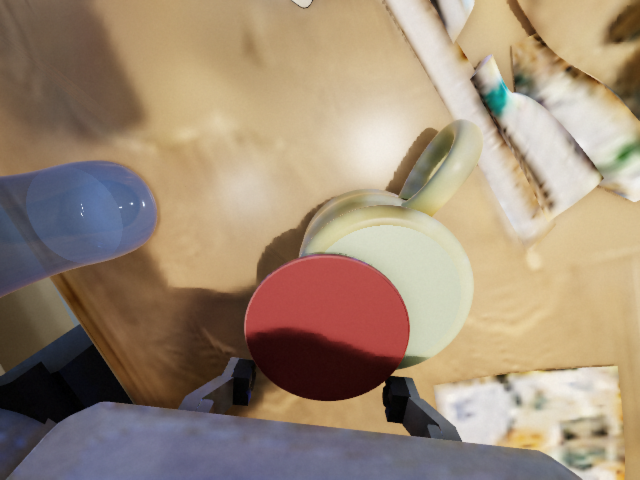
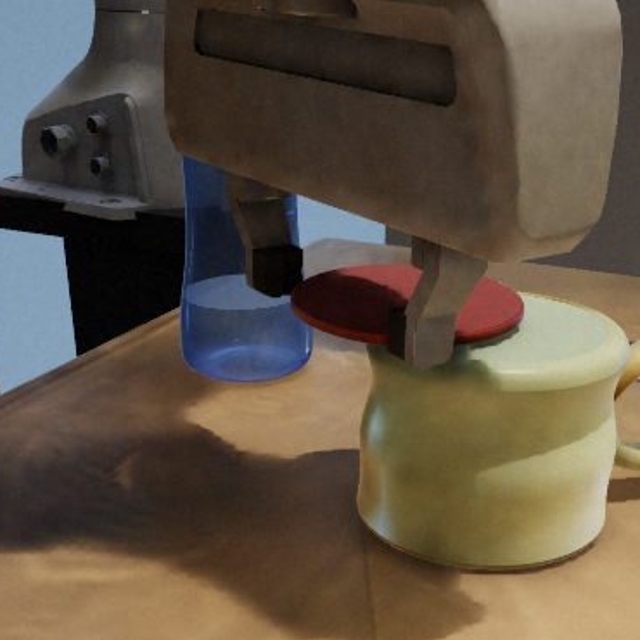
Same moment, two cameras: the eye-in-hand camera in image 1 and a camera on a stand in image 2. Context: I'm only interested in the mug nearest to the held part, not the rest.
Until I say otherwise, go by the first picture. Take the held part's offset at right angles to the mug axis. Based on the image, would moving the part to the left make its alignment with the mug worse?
Yes
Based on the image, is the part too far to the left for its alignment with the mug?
Yes
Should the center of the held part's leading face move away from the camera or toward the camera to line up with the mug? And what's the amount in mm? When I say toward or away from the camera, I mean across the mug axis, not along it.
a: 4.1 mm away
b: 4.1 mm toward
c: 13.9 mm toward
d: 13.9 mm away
c
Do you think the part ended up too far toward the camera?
No
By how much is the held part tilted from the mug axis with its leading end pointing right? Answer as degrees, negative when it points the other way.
-1.2
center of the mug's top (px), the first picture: (382, 299)
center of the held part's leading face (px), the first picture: (326, 330)
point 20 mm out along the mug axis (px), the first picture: (389, 318)
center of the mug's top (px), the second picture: (496, 323)
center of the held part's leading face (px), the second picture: (406, 306)
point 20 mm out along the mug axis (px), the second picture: (501, 271)
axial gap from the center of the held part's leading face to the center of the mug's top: 3.3 mm
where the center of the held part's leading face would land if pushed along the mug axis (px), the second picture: (406, 315)
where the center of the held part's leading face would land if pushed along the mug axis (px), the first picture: (326, 326)
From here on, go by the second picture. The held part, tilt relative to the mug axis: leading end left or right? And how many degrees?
1.0 deg left
